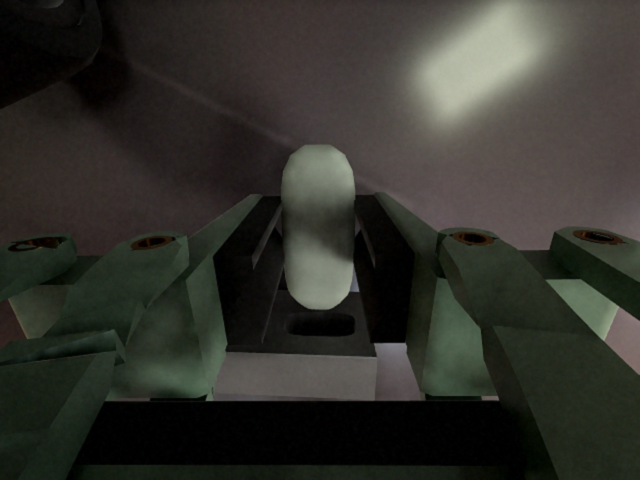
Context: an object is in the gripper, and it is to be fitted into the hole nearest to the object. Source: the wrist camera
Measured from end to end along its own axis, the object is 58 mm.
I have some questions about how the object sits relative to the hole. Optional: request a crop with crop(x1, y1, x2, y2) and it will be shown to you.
crop(130, 140, 410, 420)
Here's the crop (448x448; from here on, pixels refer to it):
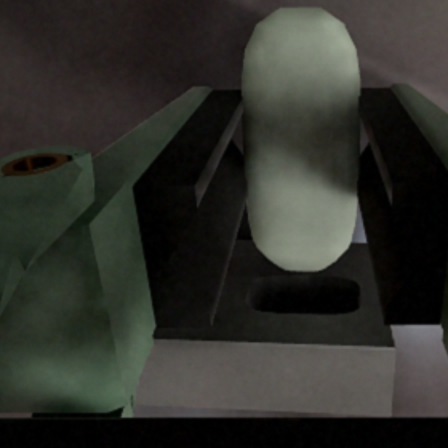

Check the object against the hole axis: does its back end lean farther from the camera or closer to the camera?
Farther

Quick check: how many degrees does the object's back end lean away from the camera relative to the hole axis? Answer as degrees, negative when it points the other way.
+6

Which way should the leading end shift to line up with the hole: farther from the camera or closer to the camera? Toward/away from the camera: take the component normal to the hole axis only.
Closer

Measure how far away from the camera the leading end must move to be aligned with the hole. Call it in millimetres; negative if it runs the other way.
-5.2

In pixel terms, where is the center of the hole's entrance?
(303, 293)

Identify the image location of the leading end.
(302, 267)

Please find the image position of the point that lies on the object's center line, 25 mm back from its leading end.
(301, 165)

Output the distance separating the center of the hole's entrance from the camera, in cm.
11.0 cm

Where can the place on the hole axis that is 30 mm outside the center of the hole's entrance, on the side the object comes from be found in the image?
(301, 173)

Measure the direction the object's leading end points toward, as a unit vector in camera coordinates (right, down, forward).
[0.01, 0.96, 0.28]

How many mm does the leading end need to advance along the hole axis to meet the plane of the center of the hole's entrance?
3.4 mm

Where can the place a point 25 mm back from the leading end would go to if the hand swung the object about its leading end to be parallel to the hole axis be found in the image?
(301, 170)

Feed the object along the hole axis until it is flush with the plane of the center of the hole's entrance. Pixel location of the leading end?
(303, 279)
